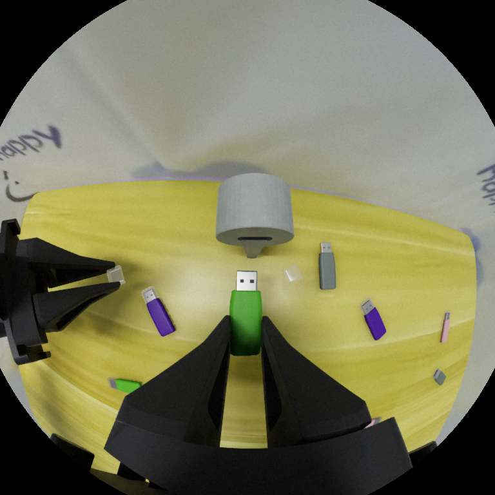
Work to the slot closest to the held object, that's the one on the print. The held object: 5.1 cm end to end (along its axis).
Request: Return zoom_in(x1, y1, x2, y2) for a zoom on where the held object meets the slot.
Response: zoom_in(170, 180, 350, 360)
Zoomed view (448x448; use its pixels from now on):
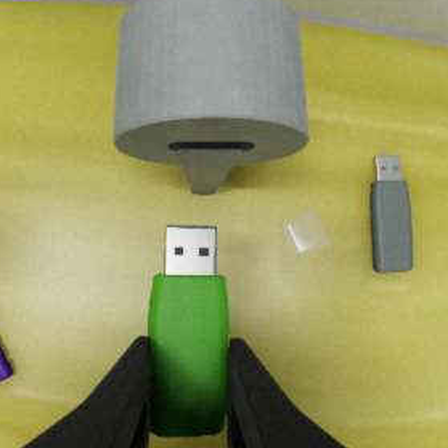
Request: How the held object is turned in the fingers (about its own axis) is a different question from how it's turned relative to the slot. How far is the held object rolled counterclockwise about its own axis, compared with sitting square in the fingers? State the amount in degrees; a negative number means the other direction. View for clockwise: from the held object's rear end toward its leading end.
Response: -8.3
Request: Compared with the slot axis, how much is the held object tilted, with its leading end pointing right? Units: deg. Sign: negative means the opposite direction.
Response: +1.5
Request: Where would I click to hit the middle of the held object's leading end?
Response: (190, 226)
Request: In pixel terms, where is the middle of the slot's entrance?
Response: (211, 146)
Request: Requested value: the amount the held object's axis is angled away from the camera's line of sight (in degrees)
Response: 85.2
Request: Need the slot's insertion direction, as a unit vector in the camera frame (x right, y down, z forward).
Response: [0.00, -0.98, 0.20]
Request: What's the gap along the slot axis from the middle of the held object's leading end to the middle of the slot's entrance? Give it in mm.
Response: 19.3 mm
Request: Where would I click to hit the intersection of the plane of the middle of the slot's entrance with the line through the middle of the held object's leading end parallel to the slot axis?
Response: (190, 147)
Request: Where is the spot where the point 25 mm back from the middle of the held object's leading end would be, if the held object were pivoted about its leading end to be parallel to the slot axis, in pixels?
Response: (191, 331)
